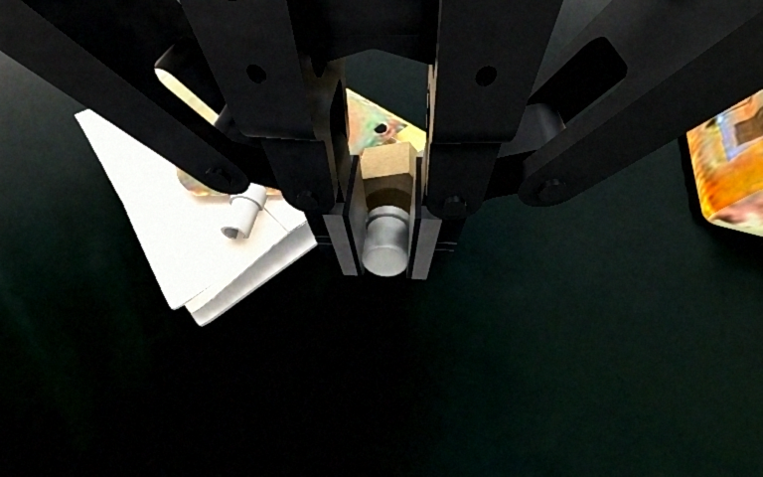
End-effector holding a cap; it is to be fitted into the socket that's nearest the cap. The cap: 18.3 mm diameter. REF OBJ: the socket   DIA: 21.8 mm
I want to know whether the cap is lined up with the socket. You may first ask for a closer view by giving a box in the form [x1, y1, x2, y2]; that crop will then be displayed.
[340, 160, 460, 280]
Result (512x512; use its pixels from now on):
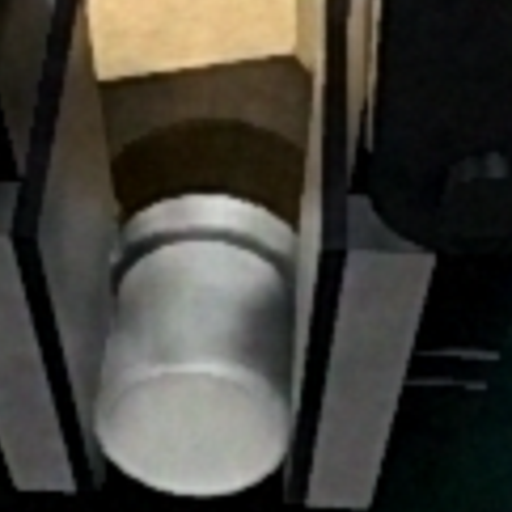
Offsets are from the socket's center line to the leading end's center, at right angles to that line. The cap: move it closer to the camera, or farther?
Closer
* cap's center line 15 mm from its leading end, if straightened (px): x=197, y=396
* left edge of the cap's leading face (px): x=103, y=268
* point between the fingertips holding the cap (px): x=199, y=357
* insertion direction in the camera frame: [0.08, -0.65, 0.76]
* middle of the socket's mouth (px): x=214, y=227
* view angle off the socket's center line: 36 deg
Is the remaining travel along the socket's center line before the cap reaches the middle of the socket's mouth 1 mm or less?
no
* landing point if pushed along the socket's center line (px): x=210, y=258
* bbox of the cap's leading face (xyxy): [104, 192, 314, 356]
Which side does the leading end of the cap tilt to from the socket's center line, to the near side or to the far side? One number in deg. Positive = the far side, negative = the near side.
-1
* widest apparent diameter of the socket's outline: 253 px
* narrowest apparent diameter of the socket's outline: 205 px
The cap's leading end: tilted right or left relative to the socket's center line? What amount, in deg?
0 deg
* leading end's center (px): x=208, y=278
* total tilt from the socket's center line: 1 deg
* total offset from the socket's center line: 3.5 mm
